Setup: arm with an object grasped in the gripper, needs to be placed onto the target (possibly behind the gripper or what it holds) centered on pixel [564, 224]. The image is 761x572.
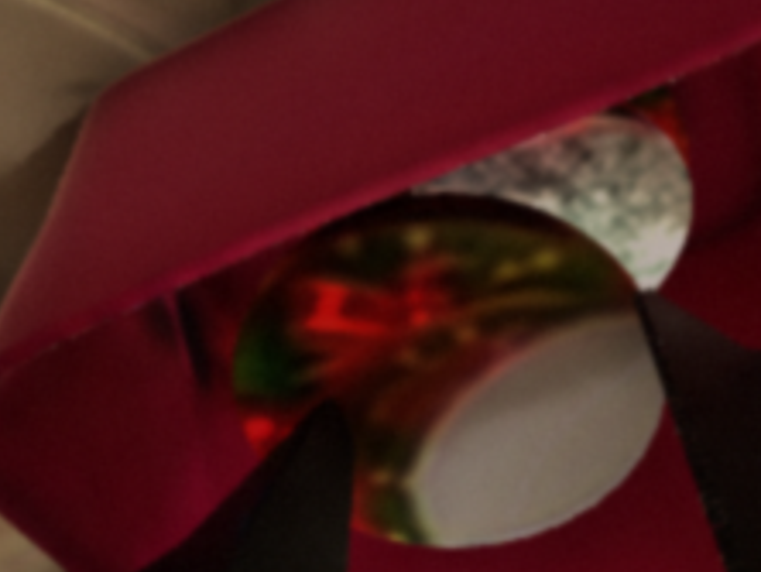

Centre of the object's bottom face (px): (448, 375)
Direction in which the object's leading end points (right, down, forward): [0.02, -0.39, 0.92]
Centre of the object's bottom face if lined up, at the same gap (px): (631, 358)
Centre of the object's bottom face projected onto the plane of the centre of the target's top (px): (410, 232)
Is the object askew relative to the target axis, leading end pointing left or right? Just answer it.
Right
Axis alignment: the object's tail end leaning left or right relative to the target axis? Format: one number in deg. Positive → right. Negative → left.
-9
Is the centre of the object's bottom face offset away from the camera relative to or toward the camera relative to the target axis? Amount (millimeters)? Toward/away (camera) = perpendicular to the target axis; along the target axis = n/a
Toward, 9.6 mm
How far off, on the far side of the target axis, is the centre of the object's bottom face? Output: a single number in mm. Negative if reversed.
-9.6
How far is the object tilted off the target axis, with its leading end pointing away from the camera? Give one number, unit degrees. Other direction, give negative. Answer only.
+10
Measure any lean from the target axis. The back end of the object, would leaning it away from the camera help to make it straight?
Yes
